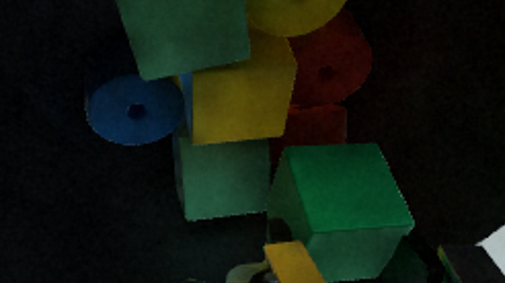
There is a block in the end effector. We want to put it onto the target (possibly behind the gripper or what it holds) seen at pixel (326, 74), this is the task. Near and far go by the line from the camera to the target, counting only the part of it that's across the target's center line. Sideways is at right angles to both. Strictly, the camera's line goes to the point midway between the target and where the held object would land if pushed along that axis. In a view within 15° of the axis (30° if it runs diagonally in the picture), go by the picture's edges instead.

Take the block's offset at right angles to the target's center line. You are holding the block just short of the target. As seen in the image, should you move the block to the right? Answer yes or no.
Yes

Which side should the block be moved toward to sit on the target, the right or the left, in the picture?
right

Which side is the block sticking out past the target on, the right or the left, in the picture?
left

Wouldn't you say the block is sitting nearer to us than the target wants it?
No

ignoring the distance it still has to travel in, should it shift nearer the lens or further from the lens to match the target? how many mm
nearer the lens, 15 mm

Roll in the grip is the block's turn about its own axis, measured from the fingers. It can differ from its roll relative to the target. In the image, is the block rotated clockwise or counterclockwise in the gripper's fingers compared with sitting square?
clockwise

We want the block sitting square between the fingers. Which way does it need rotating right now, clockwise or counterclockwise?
It needs rotating counterclockwise, by 9°.

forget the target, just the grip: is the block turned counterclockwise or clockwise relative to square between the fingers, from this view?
clockwise
